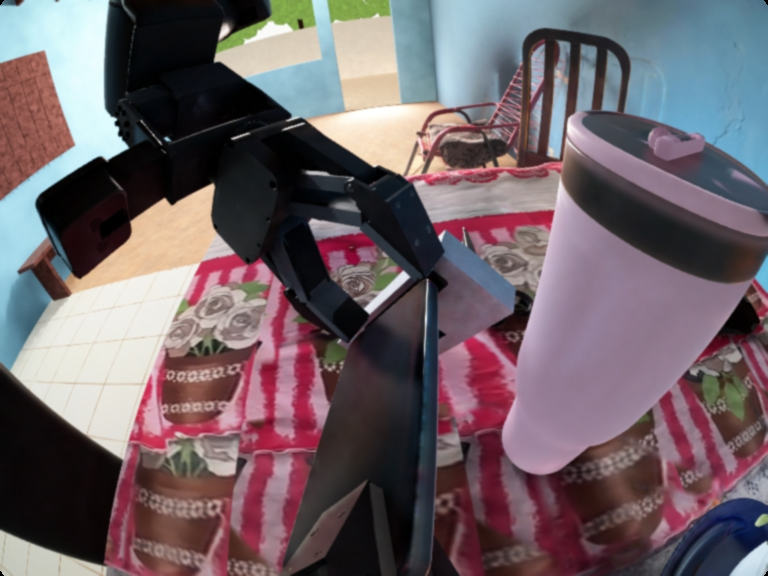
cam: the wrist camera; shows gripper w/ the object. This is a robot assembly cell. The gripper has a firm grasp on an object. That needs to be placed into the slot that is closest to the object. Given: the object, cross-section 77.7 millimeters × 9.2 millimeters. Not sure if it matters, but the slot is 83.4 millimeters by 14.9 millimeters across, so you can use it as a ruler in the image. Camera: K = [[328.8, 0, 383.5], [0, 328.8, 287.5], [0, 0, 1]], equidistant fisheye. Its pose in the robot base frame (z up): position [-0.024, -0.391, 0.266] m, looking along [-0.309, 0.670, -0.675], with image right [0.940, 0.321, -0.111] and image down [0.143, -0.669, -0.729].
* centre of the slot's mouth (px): (401, 309)
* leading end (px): (390, 313)
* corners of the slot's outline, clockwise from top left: (365, 326), (428, 272), (447, 286), (380, 337)
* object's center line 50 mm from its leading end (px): (380, 368)
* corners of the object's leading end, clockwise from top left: (353, 337), (423, 277), (433, 286), (362, 344)
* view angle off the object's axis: 36 deg
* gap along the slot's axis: 12.5 mm
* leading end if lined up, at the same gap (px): (395, 322)
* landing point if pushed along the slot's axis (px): (396, 300)
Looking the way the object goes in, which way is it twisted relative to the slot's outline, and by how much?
Clockwise, 7°
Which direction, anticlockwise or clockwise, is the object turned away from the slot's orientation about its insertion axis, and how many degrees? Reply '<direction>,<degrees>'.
clockwise,7
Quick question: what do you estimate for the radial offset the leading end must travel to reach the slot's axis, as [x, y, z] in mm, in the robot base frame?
[2.5, -0.1, -7.9]
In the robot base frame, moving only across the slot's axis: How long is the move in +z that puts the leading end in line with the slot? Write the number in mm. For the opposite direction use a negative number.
-7.9
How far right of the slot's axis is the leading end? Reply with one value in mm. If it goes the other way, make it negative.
-5.2
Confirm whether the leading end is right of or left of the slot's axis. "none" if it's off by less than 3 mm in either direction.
left
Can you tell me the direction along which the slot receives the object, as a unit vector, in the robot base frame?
[0.02, 1.00, 0.00]
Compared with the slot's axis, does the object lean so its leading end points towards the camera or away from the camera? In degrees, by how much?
away, 17 deg
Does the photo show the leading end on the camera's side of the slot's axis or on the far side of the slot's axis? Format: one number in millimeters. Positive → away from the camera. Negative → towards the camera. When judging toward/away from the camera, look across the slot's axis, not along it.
-6.5
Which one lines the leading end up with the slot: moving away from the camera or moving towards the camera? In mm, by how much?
away, 6.5 mm
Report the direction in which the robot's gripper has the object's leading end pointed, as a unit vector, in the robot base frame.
[-0.21, 0.95, -0.21]
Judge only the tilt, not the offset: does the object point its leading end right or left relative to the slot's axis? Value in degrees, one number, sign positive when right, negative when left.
-8
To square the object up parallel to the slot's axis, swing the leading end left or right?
right
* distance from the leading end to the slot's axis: 8.3 mm
